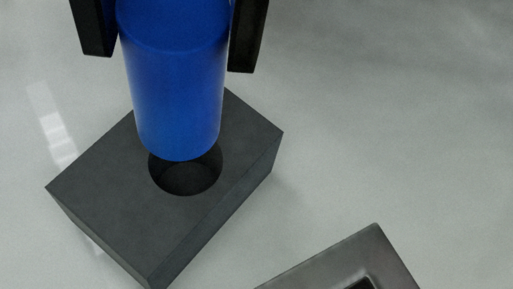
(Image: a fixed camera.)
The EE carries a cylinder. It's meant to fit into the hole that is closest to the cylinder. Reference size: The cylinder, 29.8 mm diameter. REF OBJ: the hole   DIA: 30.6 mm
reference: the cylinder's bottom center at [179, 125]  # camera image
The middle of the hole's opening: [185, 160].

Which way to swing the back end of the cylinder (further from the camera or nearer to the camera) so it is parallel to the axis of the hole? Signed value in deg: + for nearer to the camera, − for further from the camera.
2

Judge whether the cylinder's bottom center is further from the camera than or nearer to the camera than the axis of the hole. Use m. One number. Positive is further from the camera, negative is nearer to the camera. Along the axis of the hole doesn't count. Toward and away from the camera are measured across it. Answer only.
0.0026

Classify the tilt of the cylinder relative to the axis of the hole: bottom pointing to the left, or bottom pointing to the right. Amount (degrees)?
2° left

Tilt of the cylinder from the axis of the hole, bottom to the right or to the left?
left

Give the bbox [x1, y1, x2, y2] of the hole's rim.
[147, 127, 223, 196]

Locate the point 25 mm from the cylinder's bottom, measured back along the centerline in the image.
[177, 86]

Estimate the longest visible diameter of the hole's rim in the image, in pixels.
75

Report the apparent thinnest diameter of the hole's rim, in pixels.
68

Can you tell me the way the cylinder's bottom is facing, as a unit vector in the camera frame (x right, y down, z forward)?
[-0.12, 0.46, 0.88]

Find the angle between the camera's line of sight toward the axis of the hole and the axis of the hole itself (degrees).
24

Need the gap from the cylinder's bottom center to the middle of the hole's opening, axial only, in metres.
0.0263

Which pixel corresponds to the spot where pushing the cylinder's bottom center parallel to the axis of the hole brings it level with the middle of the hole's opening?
[181, 155]
